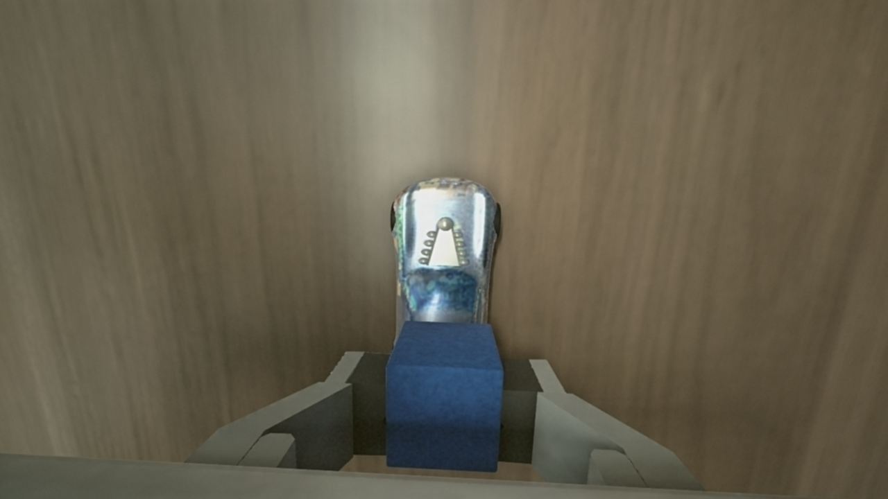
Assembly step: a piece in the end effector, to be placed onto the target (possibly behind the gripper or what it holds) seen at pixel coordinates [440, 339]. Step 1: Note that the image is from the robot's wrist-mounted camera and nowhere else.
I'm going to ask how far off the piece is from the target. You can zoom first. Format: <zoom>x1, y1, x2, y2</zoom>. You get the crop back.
<zoom>340, 260, 540, 460</zoom>
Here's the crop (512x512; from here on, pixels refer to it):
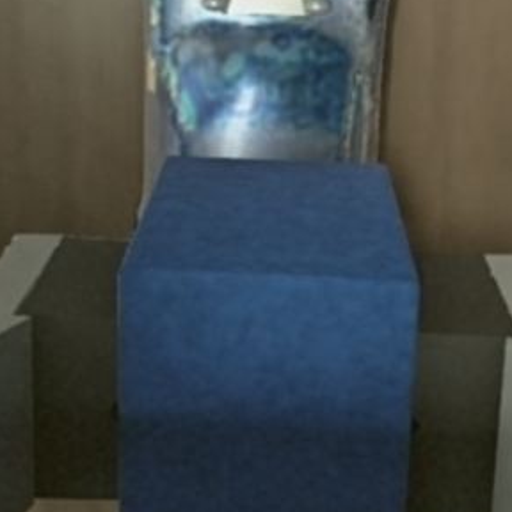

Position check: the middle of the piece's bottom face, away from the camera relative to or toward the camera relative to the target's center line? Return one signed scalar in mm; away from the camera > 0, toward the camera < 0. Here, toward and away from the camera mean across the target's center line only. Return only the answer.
6

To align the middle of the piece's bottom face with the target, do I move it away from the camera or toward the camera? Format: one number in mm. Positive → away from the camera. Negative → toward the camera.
-6

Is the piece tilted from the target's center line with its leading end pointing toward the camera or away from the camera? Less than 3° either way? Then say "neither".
neither

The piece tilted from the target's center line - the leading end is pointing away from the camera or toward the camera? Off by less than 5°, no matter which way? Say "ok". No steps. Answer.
ok

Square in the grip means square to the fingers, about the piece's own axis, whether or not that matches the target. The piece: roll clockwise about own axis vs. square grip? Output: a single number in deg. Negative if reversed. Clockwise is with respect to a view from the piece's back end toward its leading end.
0
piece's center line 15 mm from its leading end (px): [267, 340]
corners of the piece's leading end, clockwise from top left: [164, 153], [387, 162], [375, 363], [162, 353]
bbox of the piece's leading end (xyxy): [162, 153, 387, 363]
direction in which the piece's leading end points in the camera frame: [0.03, -0.17, 0.98]
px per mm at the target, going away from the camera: 8.0
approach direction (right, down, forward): [0.04, -0.20, 0.98]
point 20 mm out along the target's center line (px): [245, 307]
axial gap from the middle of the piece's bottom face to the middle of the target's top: 2 mm
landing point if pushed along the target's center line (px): [272, 252]
